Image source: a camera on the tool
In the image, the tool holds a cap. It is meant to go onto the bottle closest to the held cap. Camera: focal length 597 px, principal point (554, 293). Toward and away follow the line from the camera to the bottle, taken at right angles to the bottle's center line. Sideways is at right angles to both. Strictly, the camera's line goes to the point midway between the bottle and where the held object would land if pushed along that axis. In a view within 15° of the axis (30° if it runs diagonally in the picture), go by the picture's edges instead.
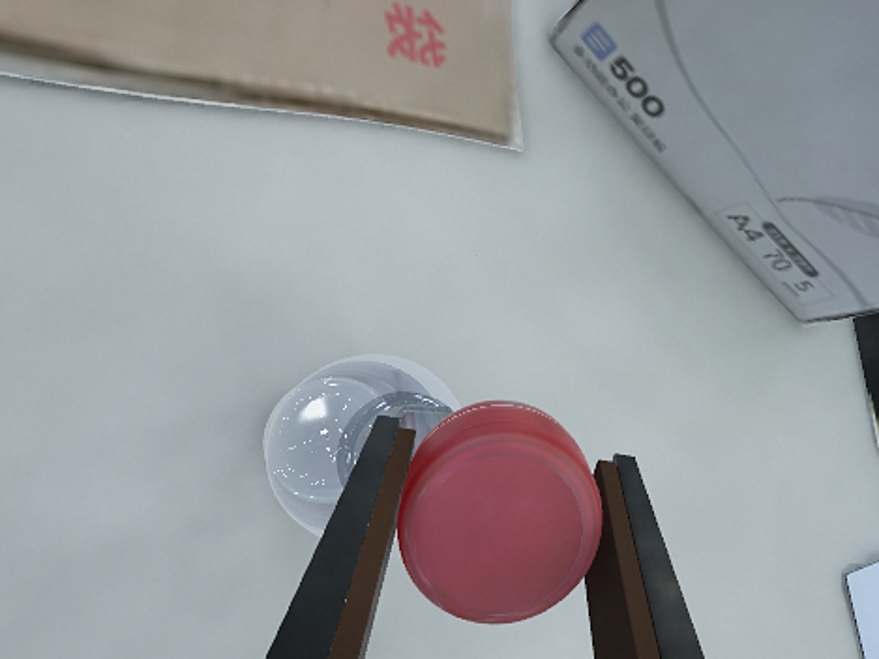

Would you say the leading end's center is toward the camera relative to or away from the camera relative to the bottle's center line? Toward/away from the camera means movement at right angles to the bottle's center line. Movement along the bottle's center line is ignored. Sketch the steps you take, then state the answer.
Leading end at (497, 486), bottle at (424, 459)
Gap along the axis ≈ 41.3 mm
Pushed straight on, it lands at (436, 469)
Its miss has a component of 14.6 px away from the camera
Scale that way ≈ 4.07 px/mm
Offset = 14.6 / 4.07 = 3.6 mm
Final answer: away

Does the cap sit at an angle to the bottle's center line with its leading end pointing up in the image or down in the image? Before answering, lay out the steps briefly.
Leading end at (497, 486)
10 mm back along its center line: (500, 510)
If it were straight, that would be at (519, 492)
The difference has a component of 22.5 px down in the image
At about 6.48 px/mm, that's 22.5 / 6.48 = 3.5 mm
Its tail end leans asin(3.5 / 10) = 20° that way, so its leading end points up in the image
Final answer: up

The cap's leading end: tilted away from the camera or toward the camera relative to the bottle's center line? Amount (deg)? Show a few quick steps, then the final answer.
Leading end at (497, 486)
10 mm back along its center line: (500, 510)
If it were straight, that would be at (519, 492)
The difference has a component of 11.9 px toward the camera
At about 5.64 px/mm, that's 11.9 / 5.64 = 2.1 mm
Its tail end leans asin(2.1 / 10) = 12° that way, so its leading end points away from the camera
Final answer: 12 degrees away

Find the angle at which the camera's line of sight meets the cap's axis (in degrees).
22

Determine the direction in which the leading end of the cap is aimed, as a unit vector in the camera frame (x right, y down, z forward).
[-0.14, -0.08, 0.99]

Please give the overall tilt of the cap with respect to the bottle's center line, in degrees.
24
